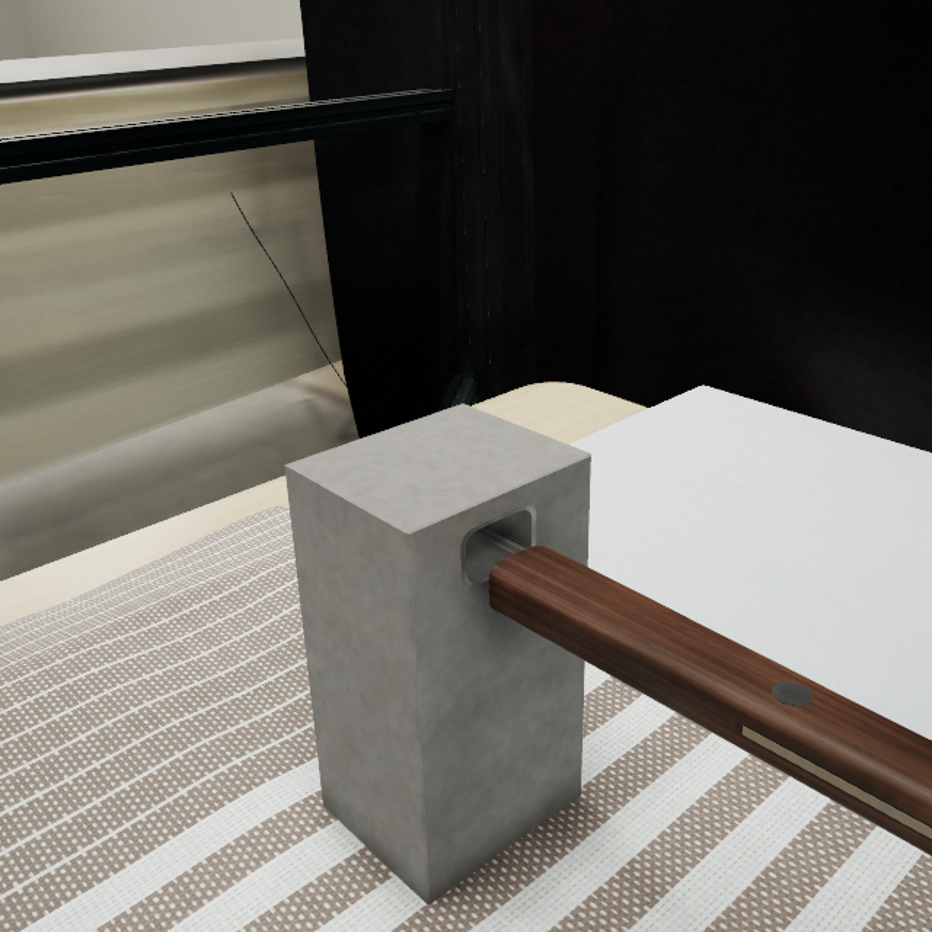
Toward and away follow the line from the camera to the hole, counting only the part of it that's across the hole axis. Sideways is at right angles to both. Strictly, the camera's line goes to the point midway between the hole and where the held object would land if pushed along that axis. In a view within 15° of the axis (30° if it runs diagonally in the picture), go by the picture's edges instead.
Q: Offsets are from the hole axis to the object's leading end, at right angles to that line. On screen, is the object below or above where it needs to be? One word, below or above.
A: below
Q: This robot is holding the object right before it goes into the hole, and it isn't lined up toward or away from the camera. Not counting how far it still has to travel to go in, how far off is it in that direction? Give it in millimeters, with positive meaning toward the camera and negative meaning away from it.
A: -3.6 mm
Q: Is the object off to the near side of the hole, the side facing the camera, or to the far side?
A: far
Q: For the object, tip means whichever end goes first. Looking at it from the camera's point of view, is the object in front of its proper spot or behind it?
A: behind
